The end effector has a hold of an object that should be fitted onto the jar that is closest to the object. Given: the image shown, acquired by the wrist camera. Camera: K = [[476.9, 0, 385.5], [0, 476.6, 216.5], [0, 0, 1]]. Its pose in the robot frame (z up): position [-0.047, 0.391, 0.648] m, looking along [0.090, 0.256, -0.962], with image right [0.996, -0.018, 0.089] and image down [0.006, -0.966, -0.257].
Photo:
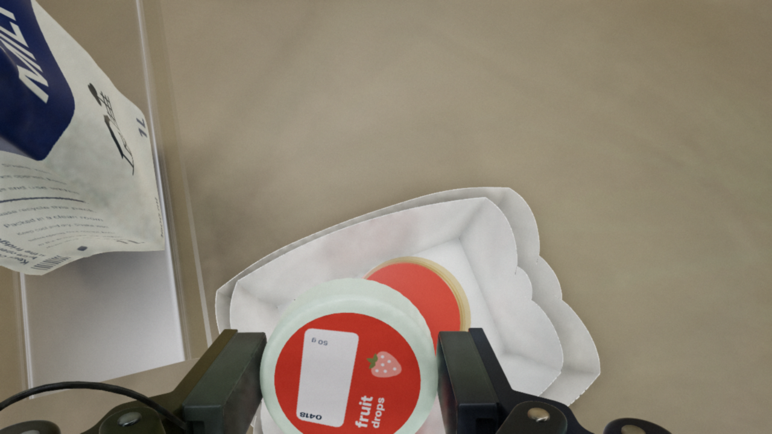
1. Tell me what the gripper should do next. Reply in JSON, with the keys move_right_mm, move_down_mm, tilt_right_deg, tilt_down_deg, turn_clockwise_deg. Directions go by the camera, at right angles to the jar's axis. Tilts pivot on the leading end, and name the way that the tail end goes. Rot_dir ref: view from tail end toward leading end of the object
{"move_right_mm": 22.8, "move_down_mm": -14.2, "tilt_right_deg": 5, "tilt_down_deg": -25, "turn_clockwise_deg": 0}
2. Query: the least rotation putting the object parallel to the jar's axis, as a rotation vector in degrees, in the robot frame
[-25, 5, 0]
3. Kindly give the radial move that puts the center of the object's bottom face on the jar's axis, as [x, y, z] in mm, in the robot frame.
[23.0, 13.8, 0.0]
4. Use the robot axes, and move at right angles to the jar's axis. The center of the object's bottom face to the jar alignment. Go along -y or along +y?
+y
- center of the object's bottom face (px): (352, 355)
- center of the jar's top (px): (411, 316)
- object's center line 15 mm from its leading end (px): (349, 378)
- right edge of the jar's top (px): (471, 316)
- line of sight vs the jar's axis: 9 degrees
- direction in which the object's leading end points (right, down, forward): [0.00, -0.17, 0.98]
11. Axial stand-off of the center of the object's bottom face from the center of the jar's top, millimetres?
Unclear from nearly end-on: probably 1 to 21 mm. A look from the side would settle it.
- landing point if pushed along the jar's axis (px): (351, 354)
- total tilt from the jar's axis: 26 degrees
